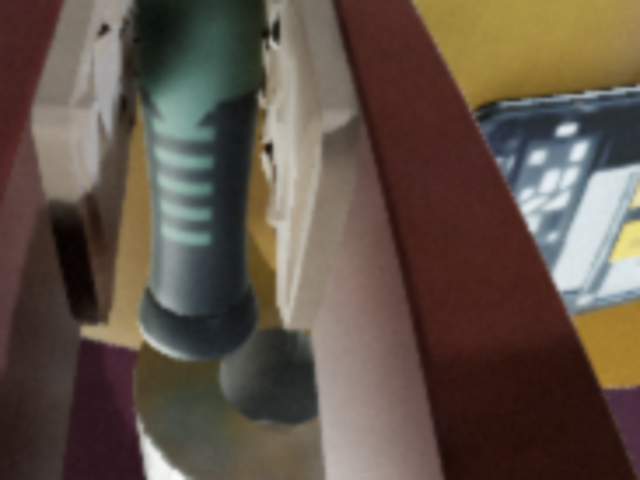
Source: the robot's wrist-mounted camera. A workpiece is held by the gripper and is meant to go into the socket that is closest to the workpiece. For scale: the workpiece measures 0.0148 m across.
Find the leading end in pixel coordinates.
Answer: (198, 328)
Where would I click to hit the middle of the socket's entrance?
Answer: (280, 374)
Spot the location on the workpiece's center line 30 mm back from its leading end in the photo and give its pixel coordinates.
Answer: (200, 128)
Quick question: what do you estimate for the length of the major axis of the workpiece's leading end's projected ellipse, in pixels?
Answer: 108 px
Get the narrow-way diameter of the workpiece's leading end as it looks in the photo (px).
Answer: 75 px
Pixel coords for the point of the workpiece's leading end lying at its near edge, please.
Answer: (192, 368)
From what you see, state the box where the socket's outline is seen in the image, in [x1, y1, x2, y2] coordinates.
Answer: [219, 327, 341, 426]
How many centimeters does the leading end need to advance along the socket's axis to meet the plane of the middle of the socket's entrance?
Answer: 0.9 cm
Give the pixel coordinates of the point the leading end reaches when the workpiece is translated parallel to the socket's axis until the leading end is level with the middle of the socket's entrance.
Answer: (198, 365)
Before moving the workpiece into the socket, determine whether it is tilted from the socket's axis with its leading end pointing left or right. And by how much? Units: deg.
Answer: Right, 1°
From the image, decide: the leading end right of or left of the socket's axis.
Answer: Left
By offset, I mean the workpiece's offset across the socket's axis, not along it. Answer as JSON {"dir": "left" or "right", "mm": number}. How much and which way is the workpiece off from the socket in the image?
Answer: {"dir": "left", "mm": 11}
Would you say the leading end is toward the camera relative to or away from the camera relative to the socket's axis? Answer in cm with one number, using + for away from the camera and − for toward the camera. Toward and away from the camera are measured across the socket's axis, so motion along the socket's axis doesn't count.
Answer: +0.1
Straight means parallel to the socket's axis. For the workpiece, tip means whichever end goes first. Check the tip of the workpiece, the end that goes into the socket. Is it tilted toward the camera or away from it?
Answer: Toward the camera
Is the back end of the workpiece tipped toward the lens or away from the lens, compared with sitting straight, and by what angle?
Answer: Away from the lens, 9°
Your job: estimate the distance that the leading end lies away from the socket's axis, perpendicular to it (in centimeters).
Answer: 1.1 cm
